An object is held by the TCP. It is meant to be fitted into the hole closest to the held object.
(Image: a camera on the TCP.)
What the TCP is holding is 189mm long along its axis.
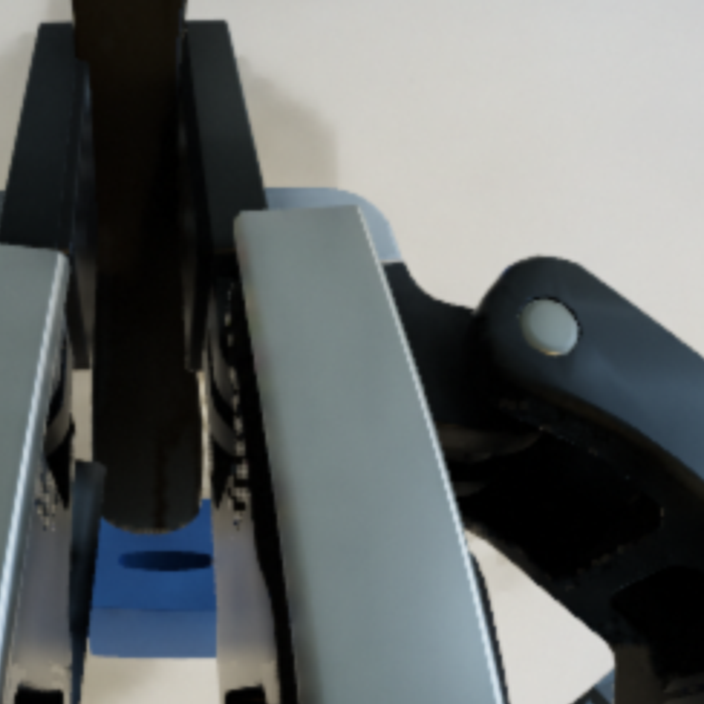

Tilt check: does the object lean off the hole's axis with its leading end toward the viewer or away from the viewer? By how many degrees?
Away, 0.8°
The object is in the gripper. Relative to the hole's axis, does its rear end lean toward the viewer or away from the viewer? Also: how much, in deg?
Toward, 0.8°
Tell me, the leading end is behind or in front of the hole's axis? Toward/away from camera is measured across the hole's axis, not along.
In front
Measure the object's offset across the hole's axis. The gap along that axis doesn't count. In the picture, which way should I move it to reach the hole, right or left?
right
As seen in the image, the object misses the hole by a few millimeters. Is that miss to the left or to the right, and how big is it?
To the left, 4 mm
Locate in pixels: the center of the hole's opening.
(165, 560)
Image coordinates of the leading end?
(148, 531)
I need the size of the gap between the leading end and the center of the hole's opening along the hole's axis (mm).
27 mm
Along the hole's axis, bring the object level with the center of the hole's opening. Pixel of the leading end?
(146, 586)
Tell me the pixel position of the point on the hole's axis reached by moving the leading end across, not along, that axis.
(169, 503)
